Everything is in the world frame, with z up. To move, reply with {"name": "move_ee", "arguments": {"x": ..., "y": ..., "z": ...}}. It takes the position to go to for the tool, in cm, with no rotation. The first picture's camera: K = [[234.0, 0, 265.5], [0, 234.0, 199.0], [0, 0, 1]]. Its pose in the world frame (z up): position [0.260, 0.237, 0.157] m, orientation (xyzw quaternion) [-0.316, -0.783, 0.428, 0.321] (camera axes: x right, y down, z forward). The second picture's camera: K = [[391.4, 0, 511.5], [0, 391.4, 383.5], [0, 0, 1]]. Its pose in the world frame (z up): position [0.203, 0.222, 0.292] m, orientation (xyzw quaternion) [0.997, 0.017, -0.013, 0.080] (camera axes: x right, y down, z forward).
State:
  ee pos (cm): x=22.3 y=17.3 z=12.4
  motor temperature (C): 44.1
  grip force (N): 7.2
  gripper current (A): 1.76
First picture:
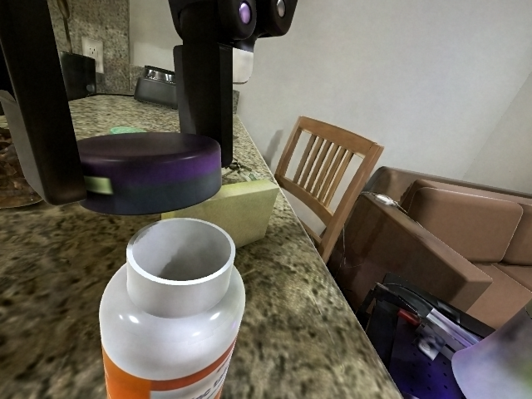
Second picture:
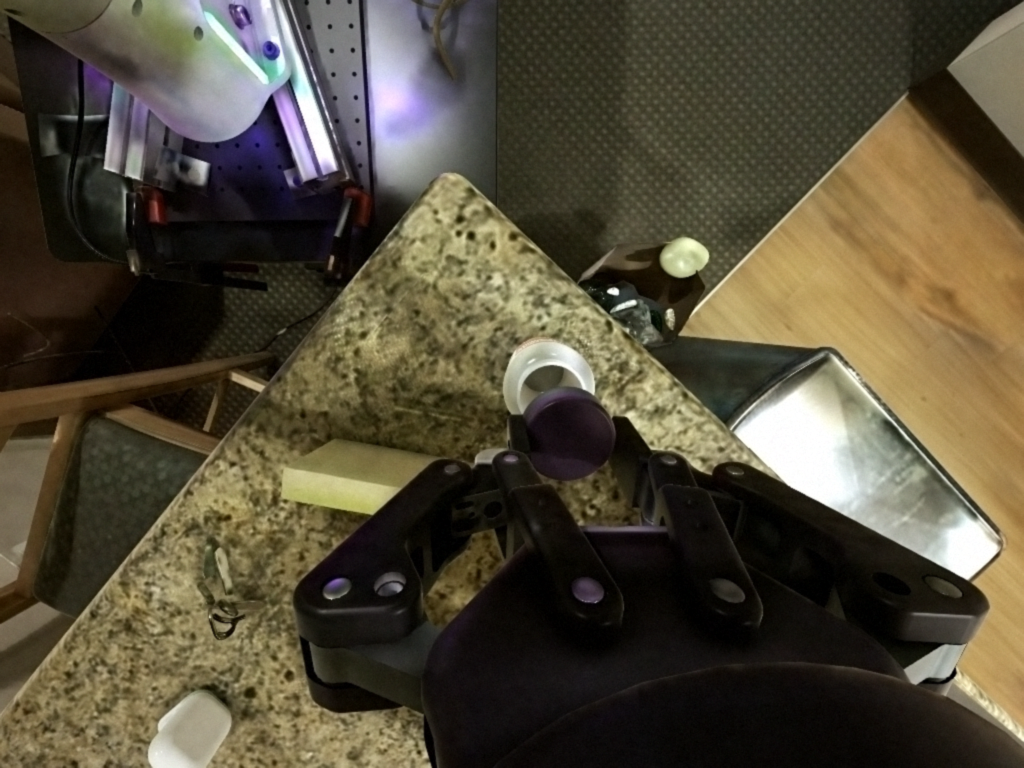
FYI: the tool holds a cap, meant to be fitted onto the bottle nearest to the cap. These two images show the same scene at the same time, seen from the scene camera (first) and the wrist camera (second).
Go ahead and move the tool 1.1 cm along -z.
{"name": "move_ee", "arguments": {"x": 22.3, "y": 17.3, "z": 11.3}}
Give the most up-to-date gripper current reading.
1.76 A
